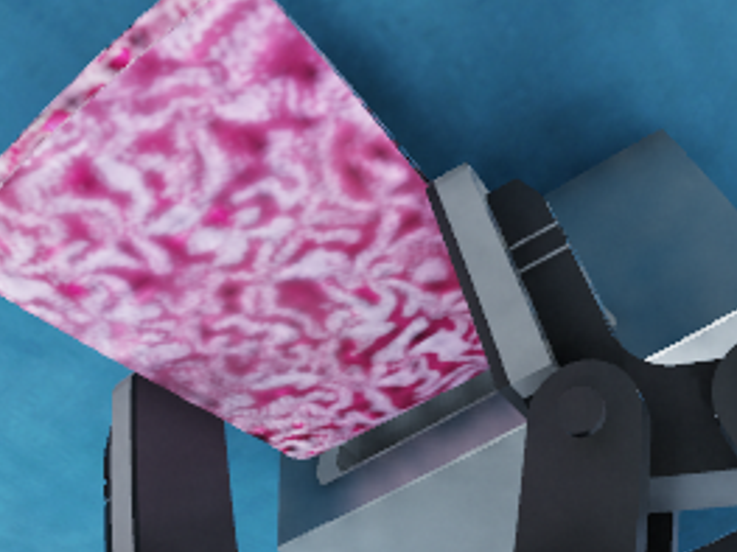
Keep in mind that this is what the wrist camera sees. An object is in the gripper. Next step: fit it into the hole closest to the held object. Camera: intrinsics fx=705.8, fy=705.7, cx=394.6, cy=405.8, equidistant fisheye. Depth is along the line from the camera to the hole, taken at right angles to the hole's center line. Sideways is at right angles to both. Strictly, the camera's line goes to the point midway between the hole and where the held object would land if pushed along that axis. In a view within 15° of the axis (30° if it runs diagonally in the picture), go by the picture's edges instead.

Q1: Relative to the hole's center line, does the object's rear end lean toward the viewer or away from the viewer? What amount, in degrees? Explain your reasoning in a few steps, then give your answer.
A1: If it were straight, the object would be seen about 51° from end-on
It's seen about 38° from end-on
Its rear end leans 51 - 38 = 13° toward the viewer, so its leading end points away from the viewer
Answer: toward, 13°

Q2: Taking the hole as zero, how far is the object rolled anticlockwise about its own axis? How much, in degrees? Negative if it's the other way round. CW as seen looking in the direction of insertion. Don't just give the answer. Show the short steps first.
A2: Across its leading end, its midline runs from (306, 449) to (536, 331)
Matched to the hole, that would run from (306, 451) to (535, 329)
So it's rolled about 1° clockwise
Answer: -1

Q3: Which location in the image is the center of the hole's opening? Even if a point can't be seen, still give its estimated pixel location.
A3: (453, 396)

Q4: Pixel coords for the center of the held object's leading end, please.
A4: (414, 393)

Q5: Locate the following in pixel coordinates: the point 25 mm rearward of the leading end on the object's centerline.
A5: (344, 338)

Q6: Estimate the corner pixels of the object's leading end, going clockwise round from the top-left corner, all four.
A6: (304, 437), (531, 319), (541, 343), (308, 461)

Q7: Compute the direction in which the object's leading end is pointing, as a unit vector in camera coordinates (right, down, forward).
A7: [0.51, 0.37, 0.78]

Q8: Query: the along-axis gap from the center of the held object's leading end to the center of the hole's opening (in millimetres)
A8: 7.9 mm

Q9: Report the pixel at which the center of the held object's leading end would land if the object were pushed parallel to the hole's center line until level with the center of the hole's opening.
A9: (435, 414)
